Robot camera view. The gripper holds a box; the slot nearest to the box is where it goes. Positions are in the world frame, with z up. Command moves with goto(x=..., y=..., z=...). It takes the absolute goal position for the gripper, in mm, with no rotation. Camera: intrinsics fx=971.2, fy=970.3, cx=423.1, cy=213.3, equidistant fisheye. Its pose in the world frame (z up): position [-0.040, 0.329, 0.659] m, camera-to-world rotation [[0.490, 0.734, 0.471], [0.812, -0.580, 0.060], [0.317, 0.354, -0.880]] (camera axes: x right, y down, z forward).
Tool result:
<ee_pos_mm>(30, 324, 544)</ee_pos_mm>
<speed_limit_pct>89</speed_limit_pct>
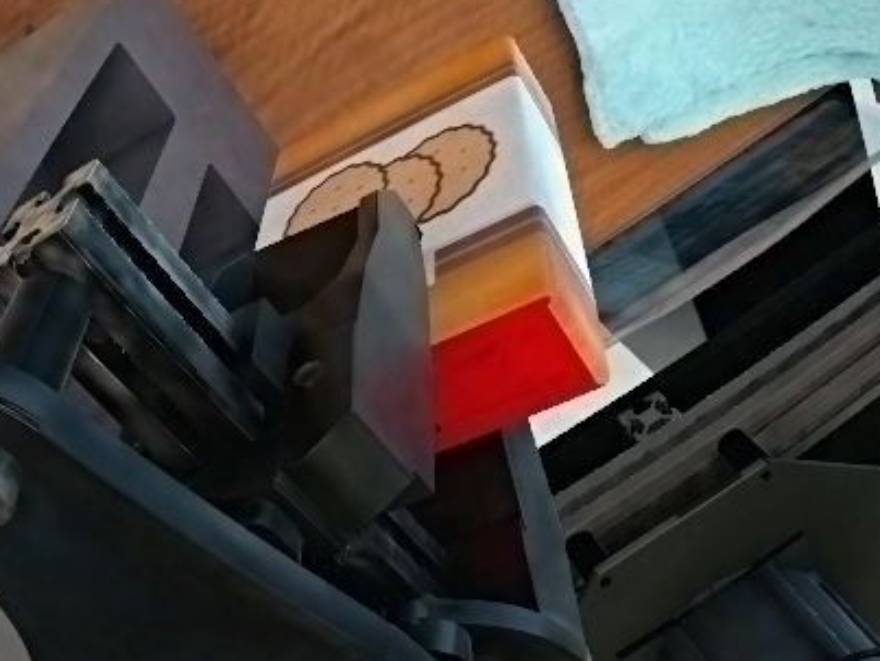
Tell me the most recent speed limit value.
89%

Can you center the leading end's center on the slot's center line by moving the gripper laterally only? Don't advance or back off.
goto(x=25, y=323, z=546)
